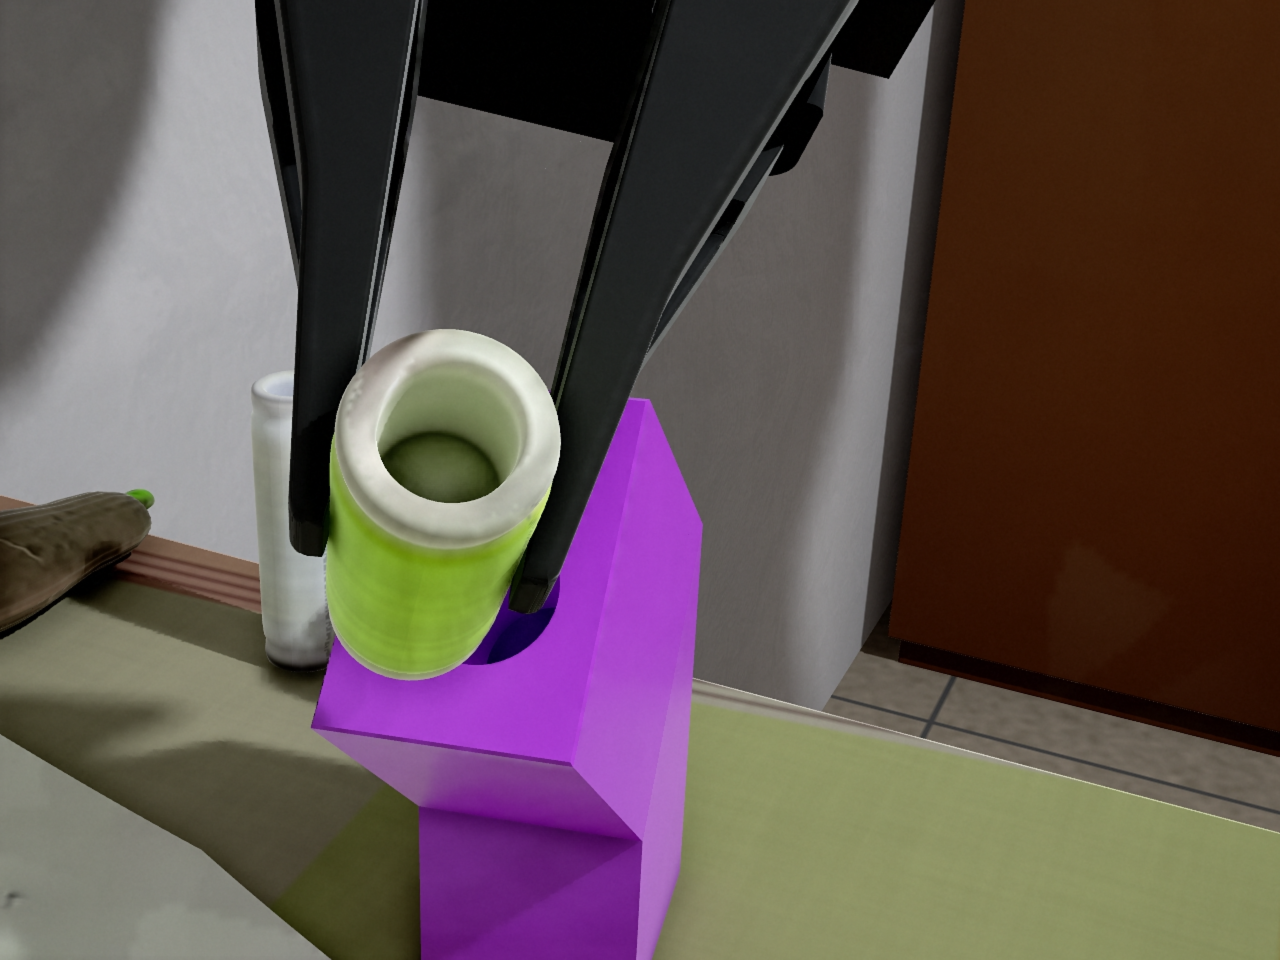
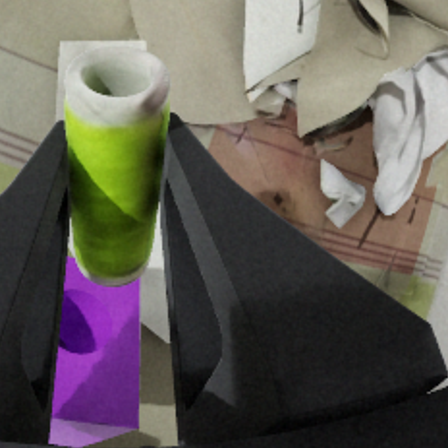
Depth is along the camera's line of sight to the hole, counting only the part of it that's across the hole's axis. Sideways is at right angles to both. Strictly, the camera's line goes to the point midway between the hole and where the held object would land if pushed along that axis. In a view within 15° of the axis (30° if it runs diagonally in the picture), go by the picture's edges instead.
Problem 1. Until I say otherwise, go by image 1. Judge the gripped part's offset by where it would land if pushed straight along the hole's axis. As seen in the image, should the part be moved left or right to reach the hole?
Right

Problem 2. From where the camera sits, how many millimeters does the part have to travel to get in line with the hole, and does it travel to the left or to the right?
2.3 mm, to the right

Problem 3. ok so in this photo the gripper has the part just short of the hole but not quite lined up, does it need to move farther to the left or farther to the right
farther to the right

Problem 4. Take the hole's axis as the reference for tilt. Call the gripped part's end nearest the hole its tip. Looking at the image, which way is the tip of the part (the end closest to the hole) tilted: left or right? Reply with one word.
left

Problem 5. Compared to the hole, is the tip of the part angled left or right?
Left.

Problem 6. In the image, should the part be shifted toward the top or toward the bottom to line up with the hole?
Toward the top

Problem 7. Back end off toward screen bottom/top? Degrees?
Toward screen bottom, 5°

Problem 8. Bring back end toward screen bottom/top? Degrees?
Toward screen top, 5°
